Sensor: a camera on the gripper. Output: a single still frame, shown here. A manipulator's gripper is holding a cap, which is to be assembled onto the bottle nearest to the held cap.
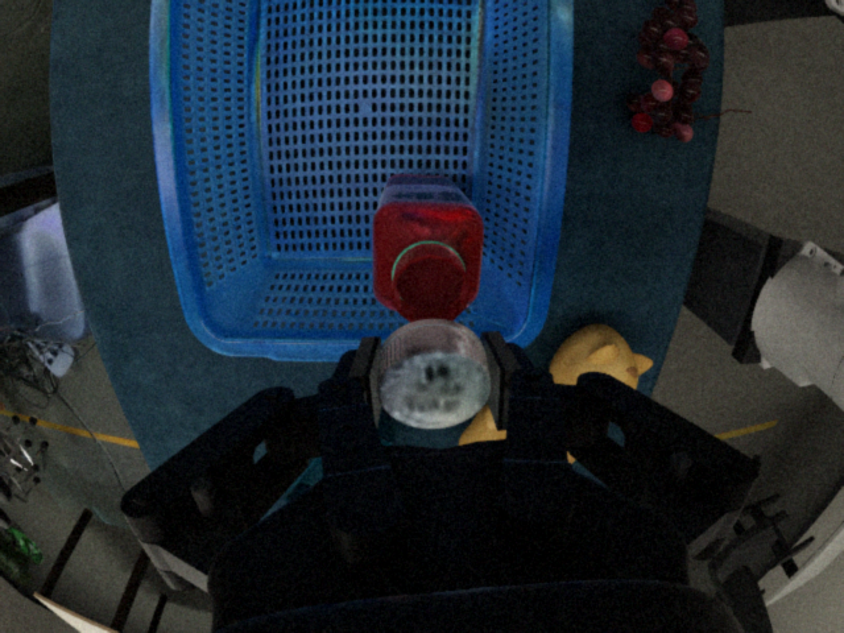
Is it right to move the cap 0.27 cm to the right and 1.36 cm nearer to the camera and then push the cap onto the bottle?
Not yet. Swing the cap's back end 8° nearer to the camera, pivoting on its leading end. Then make that move, and slide it straight on.
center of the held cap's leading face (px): (432, 362)
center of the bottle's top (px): (431, 292)
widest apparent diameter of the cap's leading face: 107 px
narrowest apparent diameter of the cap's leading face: 80 px
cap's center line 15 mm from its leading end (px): (434, 391)
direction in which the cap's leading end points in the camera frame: [-0.04, -0.57, 0.82]
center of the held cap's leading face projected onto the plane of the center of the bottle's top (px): (427, 320)
